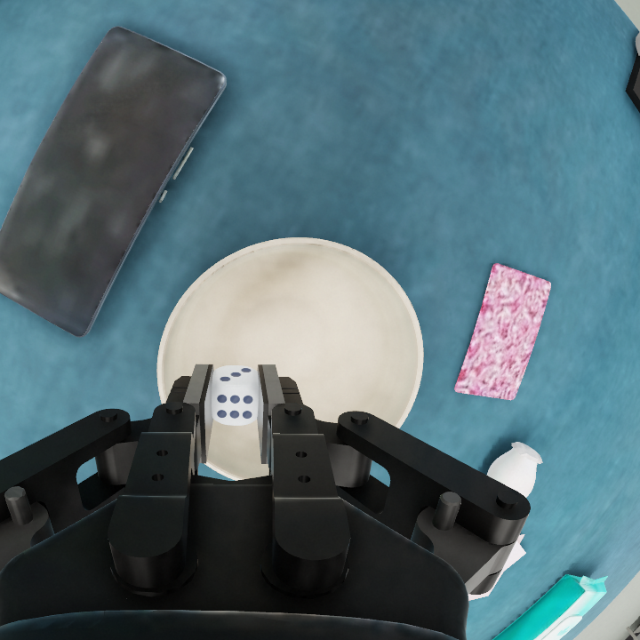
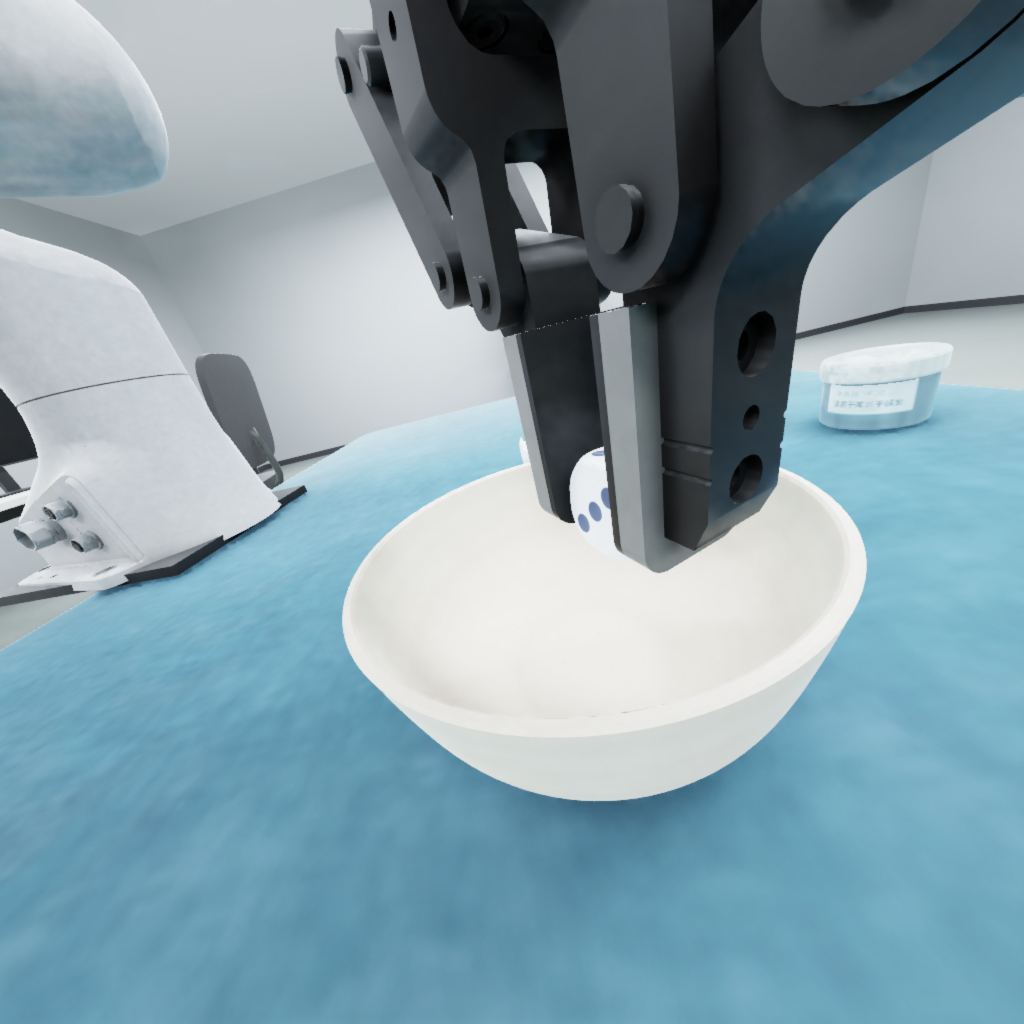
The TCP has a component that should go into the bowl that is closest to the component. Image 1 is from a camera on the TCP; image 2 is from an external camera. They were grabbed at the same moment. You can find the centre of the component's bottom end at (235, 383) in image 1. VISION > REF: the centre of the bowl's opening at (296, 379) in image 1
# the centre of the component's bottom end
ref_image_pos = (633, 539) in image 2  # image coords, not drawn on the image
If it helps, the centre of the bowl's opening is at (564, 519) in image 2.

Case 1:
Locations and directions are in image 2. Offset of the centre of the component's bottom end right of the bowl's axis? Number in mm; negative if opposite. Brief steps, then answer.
Leading end at (633, 539), bowl at (564, 519)
Gap along the axis ≈ 4.0 mm
Pushed straight in, it lands at (635, 555)
Its miss has a component of 63.4 px right
Scale that way ≈ 4.34 px/mm
Offset = 63.4 / 4.34 = 14.6 mm
Final answer: 14.6
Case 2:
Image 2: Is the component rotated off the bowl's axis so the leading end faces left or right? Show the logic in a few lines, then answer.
Leading end at (633, 539)
10 mm back along its center line: (632, 493)
If it were straight, that would be at (628, 494)
The difference has a component of 4.2 px right
At about 5.5 px/mm, that's 4.2 / 5.5 = 0.8 mm
Its rear end leans asin(0.8 / 10) = 5° that way, so its leading end points left
Final answer: Left
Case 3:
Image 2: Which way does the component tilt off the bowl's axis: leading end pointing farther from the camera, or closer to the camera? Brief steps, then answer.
Leading end at (633, 539)
10 mm back along its center line: (632, 493)
If it were straight, that would be at (628, 494)
The difference has a component of 0.8 px farther from the camera
At about 2.26 px/mm, that's 0.8 / 2.26 = 0.4 mm
Its rear end leans asin(0.4 / 10) = 2° that way, so its leading end points closer to the camera
Final answer: Closer
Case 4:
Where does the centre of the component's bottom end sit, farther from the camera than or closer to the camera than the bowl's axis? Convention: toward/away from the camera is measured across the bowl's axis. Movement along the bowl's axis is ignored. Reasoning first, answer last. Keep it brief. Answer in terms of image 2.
Image 2: leading end at (633, 539), bowl at (564, 519)
Image 1: leading end at (235, 383), bowl at (296, 379)
Let g be the gap along the axis, d the offset away from image 2's camera, and s the offset to the right in image 2
s ≈ 14.6 mm
In image 2 it looks -6.5 mm out along the axis: 0.89 g + 0.45 d - 0.04 s = -6.5
In image 1 it looks -7.5 mm out along the axis: 0.43 g + 0.77 d + 0.48 s = -7.5
Solving: g = 4.0 mm, d = -21.1 mm
Final answer: Closer
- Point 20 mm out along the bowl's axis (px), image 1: (305, 400)
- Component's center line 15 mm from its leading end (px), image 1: (235, 402)
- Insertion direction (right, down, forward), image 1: [-0.03, -0.28, 0.96]
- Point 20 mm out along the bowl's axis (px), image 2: (549, 447)
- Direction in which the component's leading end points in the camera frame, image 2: [0.15, 0.91, 0.39]
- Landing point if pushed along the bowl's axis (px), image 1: (234, 379)
